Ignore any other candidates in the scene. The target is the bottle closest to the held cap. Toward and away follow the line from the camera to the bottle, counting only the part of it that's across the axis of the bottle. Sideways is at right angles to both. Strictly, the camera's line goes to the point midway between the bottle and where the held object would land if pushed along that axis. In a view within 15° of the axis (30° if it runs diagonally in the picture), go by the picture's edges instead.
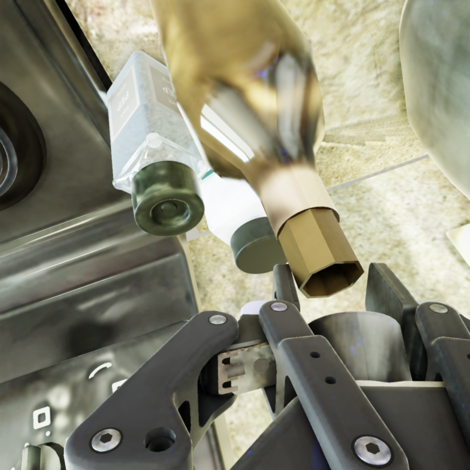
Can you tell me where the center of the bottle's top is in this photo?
(331, 280)

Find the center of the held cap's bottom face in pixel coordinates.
(349, 328)

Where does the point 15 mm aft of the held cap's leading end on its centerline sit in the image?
(356, 375)

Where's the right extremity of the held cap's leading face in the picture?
(399, 322)

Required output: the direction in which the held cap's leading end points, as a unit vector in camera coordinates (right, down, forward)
[0.02, -0.83, 0.56]

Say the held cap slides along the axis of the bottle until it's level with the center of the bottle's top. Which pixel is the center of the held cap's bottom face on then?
(324, 273)

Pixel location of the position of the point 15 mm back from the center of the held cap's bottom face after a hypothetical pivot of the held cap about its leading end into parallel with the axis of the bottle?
(369, 372)

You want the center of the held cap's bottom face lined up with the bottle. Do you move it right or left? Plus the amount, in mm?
Right, 1.3 mm

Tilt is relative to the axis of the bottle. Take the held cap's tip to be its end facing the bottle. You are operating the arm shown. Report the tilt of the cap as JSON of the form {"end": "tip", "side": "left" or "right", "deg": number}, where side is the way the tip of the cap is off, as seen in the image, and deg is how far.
{"end": "tip", "side": "right", "deg": 15}

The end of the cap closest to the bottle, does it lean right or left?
It leans right.

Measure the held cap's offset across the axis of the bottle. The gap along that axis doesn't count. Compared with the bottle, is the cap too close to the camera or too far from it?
Too close

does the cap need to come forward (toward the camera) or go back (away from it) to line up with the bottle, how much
back, 7.4 mm
